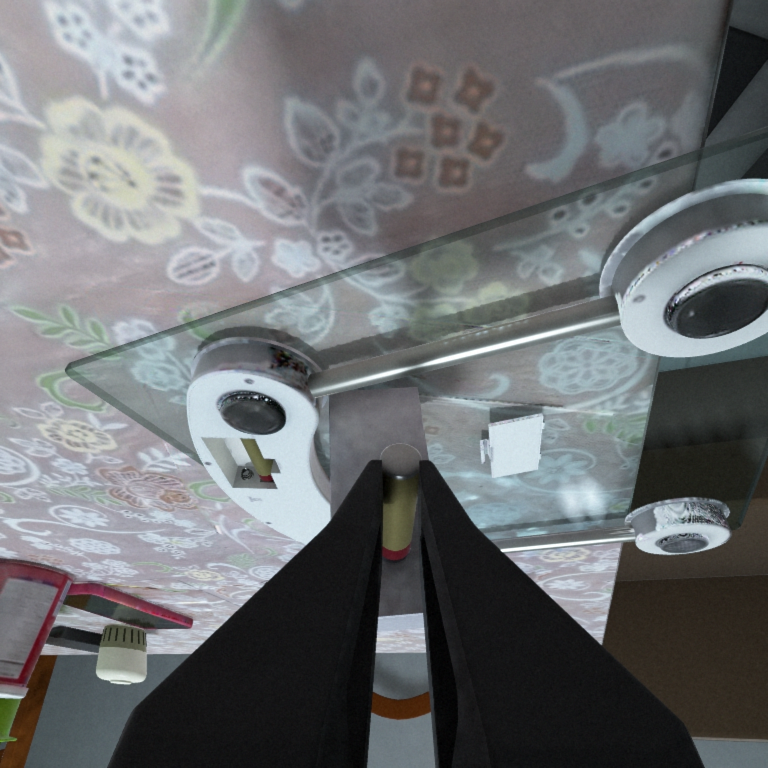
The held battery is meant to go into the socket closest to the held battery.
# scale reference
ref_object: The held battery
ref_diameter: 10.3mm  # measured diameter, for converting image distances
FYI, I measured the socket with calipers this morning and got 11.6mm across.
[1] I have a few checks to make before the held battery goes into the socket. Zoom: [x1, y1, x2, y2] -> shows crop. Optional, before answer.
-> [330, 450, 460, 580]
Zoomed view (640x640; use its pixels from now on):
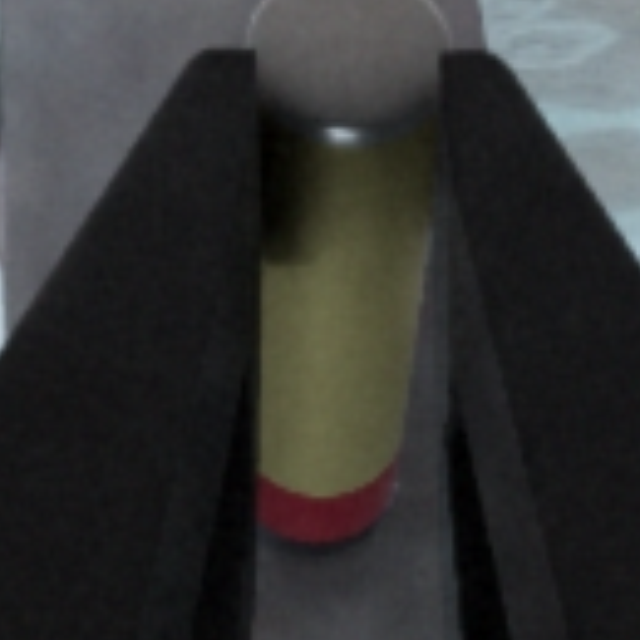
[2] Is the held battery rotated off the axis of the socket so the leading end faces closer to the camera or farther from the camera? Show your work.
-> Leading end at [313, 478]
30 mm back along its center line: [336, 206]
If it were straight, that would be at [330, 284]
The difference has a component of 80.8 px farther from the camera
At about 17.75 px/mm, that's 80.8 / 17.75 = 4.6 mm
Its tail end leans asin(4.6 / 30) = 9° that way, so its leading end points closer to the camera
Answer: Closer
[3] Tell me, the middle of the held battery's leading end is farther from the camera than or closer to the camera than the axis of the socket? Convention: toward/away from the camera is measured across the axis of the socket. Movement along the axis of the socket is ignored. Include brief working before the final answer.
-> Leading end at [313, 478], socket at [309, 466]
Gap along the axis ≈ 4.4 mm
Pushed straight in, it lands at [311, 501]
Its miss has a component of 35.3 px closer to the camera
Scale that way ≈ 15.59 px/mm
Offset = 35.3 / 15.59 = 2.3 mm
Answer: Closer
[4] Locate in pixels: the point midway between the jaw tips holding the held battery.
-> [347, 139]
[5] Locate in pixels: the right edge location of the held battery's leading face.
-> [389, 485]
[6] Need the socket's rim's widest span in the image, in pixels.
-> 181 px
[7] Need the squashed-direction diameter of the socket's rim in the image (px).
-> 177 px
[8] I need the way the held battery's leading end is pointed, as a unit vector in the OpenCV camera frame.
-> [-0.03, 0.72, 0.69]
